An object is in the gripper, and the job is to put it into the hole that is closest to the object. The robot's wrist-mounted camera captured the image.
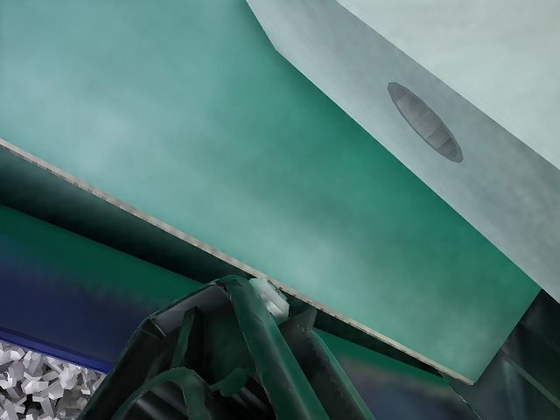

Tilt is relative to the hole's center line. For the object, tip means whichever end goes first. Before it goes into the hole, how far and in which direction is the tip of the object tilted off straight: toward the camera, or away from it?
3.8° away from the camera
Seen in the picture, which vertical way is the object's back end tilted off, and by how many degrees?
Down, 2.7°
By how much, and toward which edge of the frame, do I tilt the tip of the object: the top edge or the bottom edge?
2.7° toward the bottom edge
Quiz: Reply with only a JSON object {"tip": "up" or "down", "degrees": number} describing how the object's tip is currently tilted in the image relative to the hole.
{"tip": "up", "degrees": 2.7}
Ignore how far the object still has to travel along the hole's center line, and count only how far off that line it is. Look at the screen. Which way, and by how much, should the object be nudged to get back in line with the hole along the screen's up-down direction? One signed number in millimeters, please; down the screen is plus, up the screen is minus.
-2.9 mm
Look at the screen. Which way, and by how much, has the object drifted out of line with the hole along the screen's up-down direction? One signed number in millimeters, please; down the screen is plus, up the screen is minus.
+2.9 mm
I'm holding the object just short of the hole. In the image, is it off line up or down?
down
